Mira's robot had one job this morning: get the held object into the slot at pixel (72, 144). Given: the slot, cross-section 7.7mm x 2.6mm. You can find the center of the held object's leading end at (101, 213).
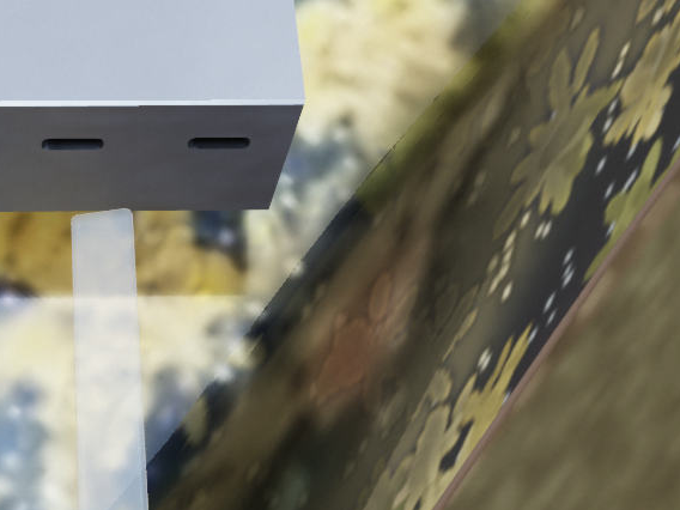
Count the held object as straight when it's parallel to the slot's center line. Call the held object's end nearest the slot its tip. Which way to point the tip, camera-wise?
Toward the camera.
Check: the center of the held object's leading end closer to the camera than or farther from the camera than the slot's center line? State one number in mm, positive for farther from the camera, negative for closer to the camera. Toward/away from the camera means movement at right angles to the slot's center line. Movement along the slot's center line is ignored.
-8
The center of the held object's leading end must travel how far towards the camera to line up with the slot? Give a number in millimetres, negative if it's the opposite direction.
-8
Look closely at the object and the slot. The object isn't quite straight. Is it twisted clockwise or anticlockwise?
anticlockwise
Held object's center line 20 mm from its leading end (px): (108, 369)
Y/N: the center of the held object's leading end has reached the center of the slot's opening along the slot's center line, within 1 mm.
No
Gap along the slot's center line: 14 mm
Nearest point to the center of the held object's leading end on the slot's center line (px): (76, 247)
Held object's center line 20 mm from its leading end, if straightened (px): (108, 377)
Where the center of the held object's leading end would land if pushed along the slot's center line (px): (97, 107)
